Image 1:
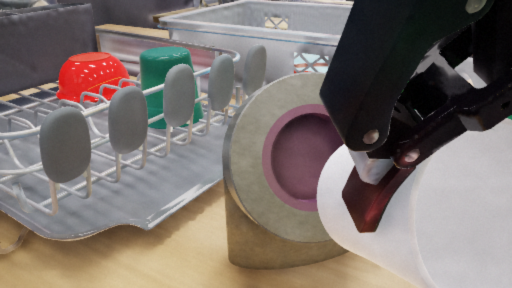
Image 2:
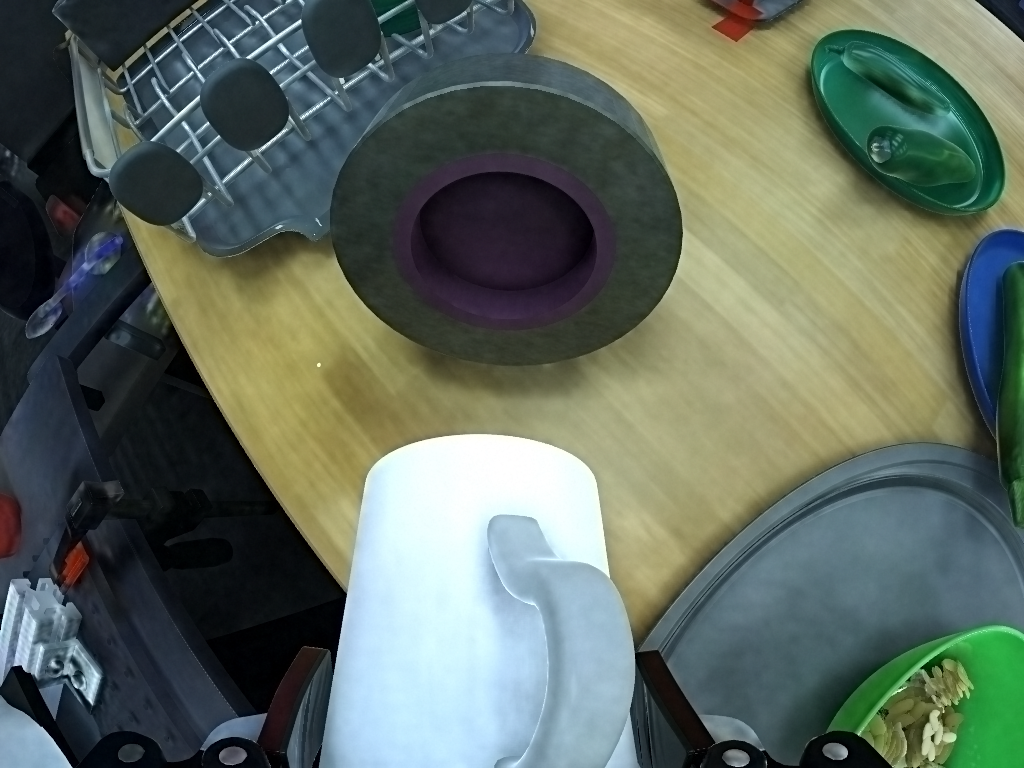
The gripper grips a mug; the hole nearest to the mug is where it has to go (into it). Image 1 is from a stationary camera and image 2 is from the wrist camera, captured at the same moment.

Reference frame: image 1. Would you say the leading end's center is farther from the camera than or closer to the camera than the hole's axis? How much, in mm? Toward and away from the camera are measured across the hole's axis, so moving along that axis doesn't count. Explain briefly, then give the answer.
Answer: Image 1: leading end at x=368, y=194, hole at x=314, y=157
Image 2: leading end at x=480, y=495, hole at x=502, y=253
Let g be the gap along the axis, d the offset away from image 1's camera, and s the offset downward in image 1
s ≈ 17.0 mm
In image 1 it looks 31.5 mm out along the axis: 0.36 g + 0.93 d - 0.07 s = 31.5
In image 2 it looks 64.9 mm out along the axis: 0.62 g + 0.07 d + 0.78 s = 64.9
Solving: g = 82.9 mm, d = 3.0 mm
So: 3.0 mm farther
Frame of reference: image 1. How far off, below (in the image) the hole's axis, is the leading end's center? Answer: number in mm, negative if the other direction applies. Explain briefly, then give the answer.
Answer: Leading end at x=368, y=194, hole at x=314, y=157
Gap along the axis ≈ 83.0 mm
Pushed straight in, it lands at x=314, y=181
Its miss has a component of 23.3 px down in the image
Scale that way ≈ 1.37 px/mm
Offset = 23.3 / 1.37 = 17.0 mm
So: 17.0
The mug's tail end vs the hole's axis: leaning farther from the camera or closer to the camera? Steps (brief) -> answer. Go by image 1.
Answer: If it were straight, the mug would be seen about 28° from end-on
It's seen about 33° from end-on
Its tail end leans 33 - 28 = 5° farther from the camera, so its leading end points closer to the camera
So: farther
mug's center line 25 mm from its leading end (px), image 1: x=397, y=199
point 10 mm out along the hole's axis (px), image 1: x=319, y=158
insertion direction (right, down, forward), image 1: [-0.23, 0.00, 0.97]
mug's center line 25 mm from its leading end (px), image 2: x=480, y=581
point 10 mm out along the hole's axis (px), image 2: x=500, y=271
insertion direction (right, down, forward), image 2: [0.06, -0.79, 0.61]
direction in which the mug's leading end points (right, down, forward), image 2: [-0.02, -0.78, 0.62]
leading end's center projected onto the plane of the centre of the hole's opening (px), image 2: x=502, y=289
